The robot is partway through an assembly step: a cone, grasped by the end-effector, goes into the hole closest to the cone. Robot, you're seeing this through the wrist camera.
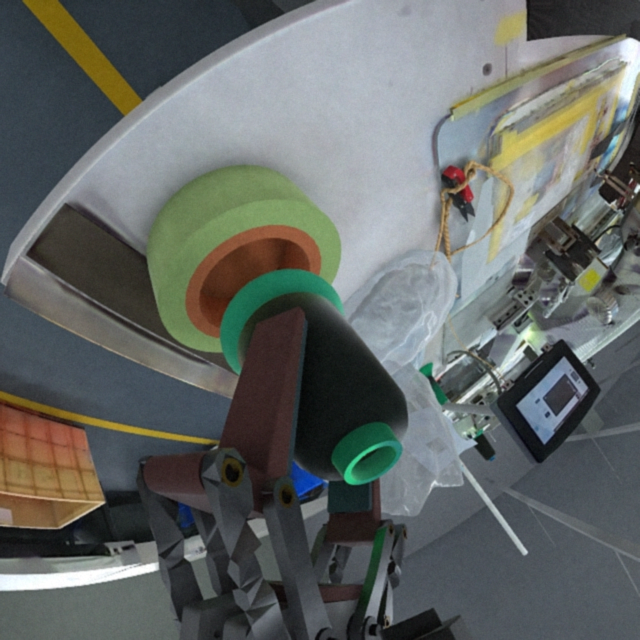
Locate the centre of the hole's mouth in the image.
[256, 288]
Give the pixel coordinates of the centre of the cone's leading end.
[283, 330]
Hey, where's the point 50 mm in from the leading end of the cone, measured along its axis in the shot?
[318, 388]
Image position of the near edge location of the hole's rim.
[234, 249]
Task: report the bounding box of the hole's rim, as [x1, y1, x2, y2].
[199, 237, 309, 330]
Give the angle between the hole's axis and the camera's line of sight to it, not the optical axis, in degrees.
49°
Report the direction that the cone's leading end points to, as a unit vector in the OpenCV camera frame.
[-0.38, -0.46, 0.80]
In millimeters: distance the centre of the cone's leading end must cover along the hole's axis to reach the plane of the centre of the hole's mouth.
31.7 mm
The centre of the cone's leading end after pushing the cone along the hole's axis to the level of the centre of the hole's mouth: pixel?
[260, 291]
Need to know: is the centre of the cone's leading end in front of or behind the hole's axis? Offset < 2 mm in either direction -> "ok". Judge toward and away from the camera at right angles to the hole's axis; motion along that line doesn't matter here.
Behind
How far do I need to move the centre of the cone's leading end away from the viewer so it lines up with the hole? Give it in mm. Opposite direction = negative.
-4.1
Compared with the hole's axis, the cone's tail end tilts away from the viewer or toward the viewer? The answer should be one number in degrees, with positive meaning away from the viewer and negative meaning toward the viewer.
-24
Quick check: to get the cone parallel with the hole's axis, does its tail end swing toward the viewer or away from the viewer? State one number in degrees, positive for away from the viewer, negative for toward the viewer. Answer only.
+24
